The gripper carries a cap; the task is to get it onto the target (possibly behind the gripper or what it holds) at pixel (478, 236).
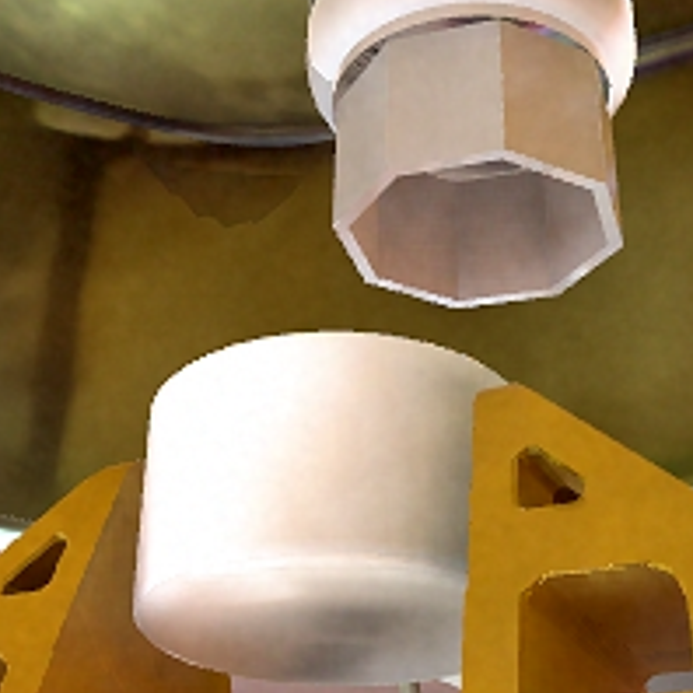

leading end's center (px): (337, 422)
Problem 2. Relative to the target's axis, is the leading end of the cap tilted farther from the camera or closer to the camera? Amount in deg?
farther, 1.2°
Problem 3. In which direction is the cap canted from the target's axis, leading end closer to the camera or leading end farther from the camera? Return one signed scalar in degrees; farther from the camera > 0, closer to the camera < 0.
1.2
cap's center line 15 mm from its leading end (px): (336, 579)
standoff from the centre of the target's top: 21.2 mm
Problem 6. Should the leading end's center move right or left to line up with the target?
right
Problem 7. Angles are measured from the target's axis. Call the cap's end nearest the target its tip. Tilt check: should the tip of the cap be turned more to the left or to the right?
right
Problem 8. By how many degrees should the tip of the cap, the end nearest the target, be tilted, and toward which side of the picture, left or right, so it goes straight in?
1.6° to the right
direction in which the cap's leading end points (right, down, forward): [0.02, -0.83, 0.55]
